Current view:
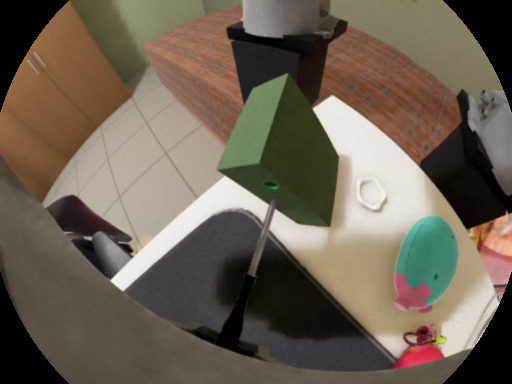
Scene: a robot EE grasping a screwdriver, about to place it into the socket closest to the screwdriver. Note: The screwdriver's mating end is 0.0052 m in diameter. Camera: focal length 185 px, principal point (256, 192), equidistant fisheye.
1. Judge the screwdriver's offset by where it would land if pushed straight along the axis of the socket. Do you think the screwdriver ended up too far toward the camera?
No
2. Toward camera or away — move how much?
5.6 mm toward the camera.
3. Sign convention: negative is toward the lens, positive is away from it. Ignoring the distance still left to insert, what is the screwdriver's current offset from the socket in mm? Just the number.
5.6
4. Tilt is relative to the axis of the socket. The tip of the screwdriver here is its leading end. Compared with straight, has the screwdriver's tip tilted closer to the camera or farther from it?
Closer to the camera.
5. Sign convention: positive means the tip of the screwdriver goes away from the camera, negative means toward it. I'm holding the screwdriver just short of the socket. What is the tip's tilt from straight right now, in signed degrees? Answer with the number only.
-2
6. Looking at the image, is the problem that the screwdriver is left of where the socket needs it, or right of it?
It's right of it.
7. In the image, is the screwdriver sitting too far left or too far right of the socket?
Right
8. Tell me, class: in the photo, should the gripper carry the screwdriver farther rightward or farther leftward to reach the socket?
It should carry it farther leftward.
